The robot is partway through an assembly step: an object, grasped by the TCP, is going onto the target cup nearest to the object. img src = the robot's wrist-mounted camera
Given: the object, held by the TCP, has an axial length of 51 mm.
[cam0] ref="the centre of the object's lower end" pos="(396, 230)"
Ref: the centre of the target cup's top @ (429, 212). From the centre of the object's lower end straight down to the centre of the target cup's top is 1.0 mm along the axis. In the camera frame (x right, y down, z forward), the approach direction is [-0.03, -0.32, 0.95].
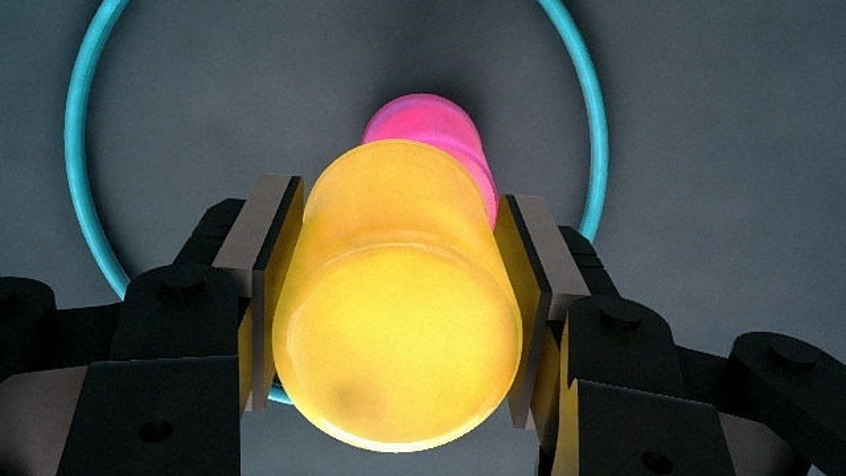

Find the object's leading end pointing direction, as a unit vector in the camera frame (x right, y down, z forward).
[-0.04, -0.33, 0.94]
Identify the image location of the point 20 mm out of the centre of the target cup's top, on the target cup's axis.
(434, 245)
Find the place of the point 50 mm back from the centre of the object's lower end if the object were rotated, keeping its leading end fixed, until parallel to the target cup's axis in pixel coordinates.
(396, 345)
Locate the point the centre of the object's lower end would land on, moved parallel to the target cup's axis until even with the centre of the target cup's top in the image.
(396, 228)
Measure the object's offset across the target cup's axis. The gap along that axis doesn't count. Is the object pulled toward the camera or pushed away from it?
pushed
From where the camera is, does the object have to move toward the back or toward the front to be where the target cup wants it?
front
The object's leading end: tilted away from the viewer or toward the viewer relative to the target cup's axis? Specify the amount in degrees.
0°
